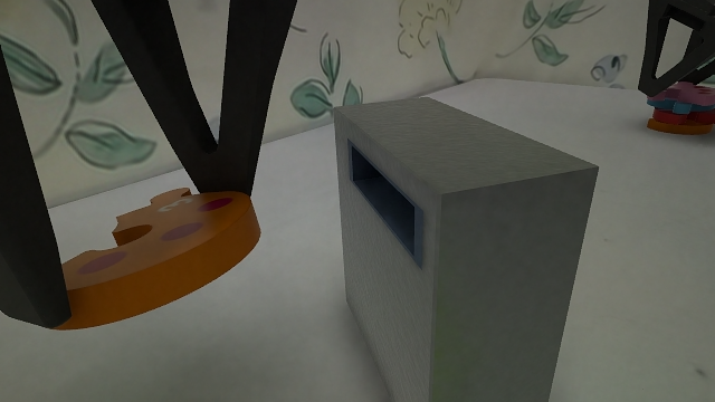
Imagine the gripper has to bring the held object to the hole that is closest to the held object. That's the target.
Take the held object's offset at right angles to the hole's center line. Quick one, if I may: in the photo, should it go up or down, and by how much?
Up, 2 mm

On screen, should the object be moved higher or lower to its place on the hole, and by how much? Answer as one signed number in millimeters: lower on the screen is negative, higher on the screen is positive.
+2 mm

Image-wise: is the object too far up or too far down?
Too far down

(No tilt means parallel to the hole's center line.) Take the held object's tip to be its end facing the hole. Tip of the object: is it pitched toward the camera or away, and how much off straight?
Toward, 8°

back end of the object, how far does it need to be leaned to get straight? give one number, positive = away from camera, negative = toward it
-8°

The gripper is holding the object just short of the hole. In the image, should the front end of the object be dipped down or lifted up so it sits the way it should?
down

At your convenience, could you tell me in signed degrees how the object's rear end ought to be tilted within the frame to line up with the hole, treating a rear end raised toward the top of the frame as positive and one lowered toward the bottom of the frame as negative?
+6°

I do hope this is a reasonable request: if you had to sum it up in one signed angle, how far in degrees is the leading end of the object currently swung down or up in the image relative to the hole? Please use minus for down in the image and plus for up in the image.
+6°
